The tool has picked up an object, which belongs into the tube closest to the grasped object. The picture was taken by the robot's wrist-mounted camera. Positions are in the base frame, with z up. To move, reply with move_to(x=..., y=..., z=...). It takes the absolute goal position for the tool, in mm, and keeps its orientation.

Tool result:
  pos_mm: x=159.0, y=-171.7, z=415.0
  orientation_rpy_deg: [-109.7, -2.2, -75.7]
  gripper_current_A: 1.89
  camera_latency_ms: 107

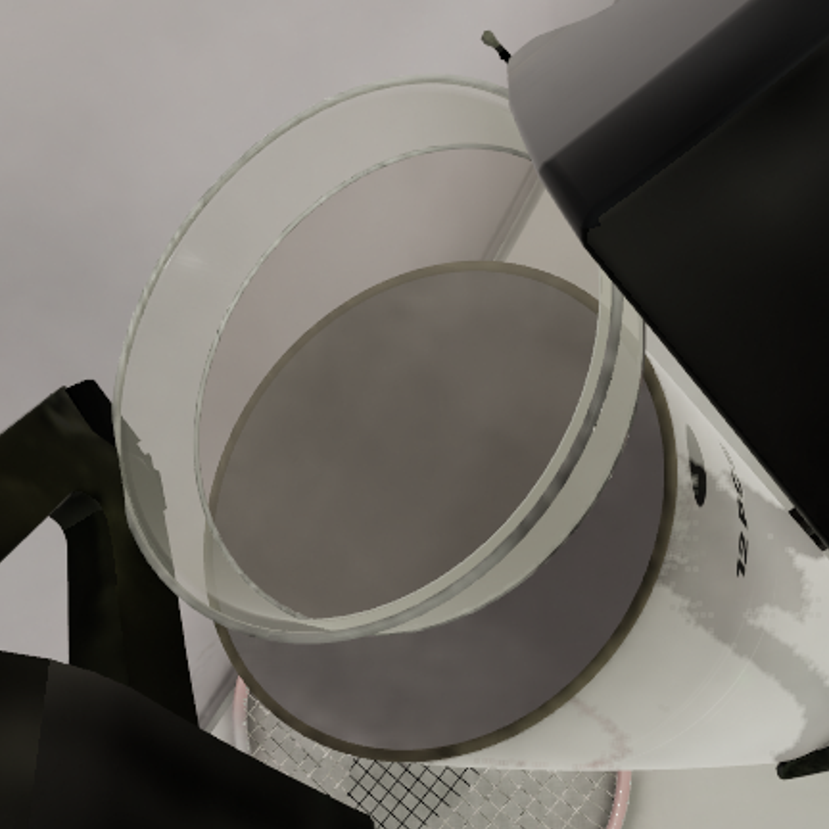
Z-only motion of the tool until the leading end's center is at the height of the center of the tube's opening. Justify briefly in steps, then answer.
Now at x=159.0, y=-171.7, z=415.0
Move by x=0.0, y=0.0, z=-10.8
x: 159.0 + 0.0 = 159.0
y: -171.7 + 0.0 = -171.7
z: 415.0 - 10.8 = 404.2
Answer: move_to(x=159.0, y=-171.7, z=404.2)
